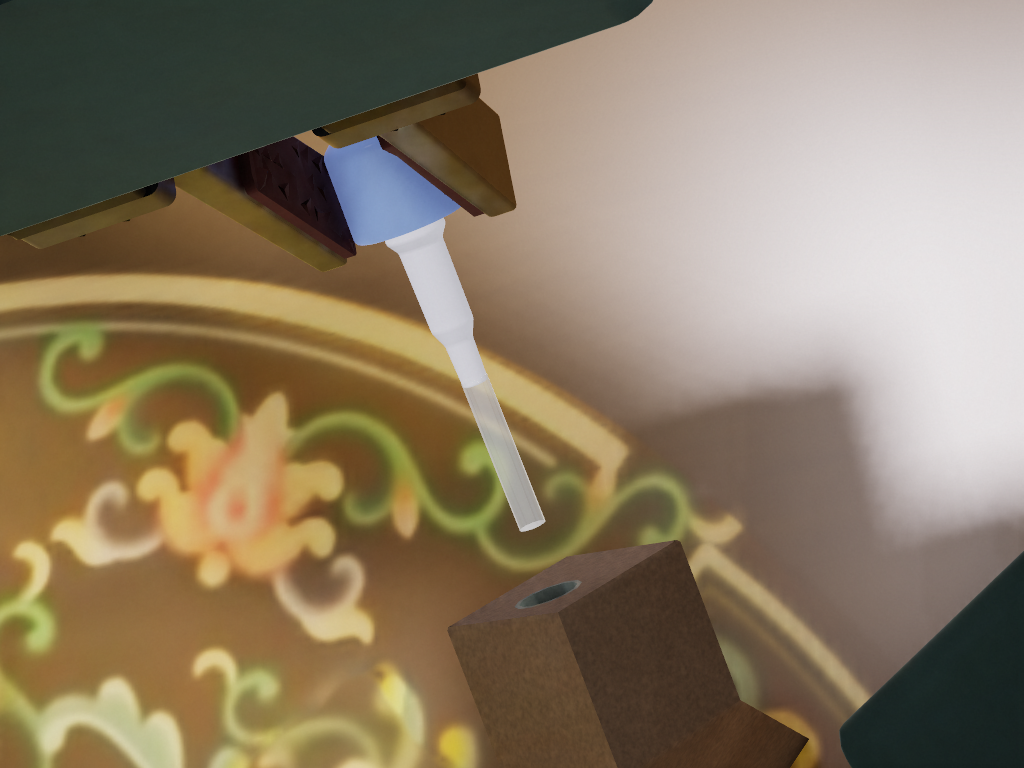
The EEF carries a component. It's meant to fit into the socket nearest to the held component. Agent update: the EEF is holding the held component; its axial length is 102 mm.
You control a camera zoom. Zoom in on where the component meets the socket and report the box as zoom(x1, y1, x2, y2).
zoom(410, 380, 750, 720)
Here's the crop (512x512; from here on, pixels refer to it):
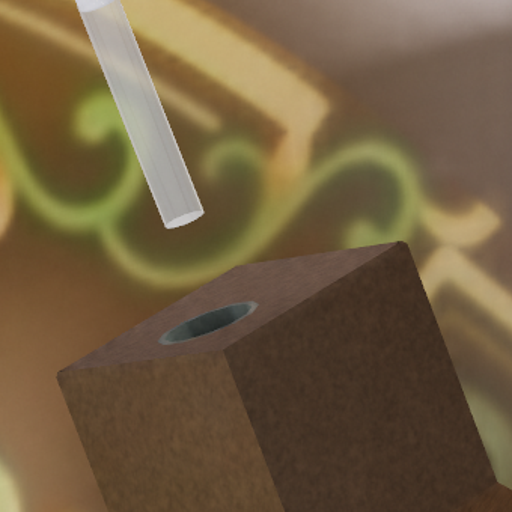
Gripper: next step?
Tilt the component's rear end 2 degrees away from the camera, pivoting on its leading end. Shift the component 9.1 mm away from the camera. Then slide it straight in.
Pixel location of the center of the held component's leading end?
[184, 219]
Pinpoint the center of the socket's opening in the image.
[208, 322]
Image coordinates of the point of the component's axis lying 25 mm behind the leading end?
[105, 21]
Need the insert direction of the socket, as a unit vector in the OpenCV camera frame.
[0.35, 0.92, 0.15]
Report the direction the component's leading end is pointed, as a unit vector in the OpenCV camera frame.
[0.36, 0.91, 0.19]
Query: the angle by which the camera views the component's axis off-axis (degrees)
77 degrees
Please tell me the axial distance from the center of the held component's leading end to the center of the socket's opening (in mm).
14.1 mm
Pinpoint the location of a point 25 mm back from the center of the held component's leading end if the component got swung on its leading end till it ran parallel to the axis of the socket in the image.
[107, 18]
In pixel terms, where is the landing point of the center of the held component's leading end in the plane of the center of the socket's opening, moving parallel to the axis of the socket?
[228, 332]
